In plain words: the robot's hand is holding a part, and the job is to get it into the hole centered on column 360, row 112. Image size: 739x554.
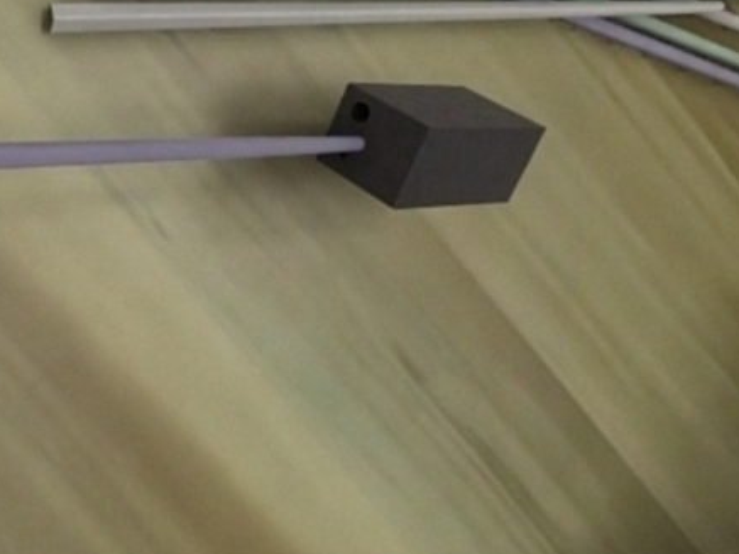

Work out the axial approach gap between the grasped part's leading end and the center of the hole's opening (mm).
0.2 mm
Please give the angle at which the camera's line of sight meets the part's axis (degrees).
41 degrees
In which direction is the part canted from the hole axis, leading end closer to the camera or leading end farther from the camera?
Closer
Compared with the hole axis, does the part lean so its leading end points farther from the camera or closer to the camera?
Closer
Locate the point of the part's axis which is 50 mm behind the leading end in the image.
[223, 148]
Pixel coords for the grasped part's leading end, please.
[360, 143]
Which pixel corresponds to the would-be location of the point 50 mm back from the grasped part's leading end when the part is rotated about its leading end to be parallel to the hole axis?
[231, 145]
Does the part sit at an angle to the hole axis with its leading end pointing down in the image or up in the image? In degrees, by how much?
Up, 1 degree
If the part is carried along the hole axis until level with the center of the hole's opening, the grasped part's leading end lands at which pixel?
[360, 143]
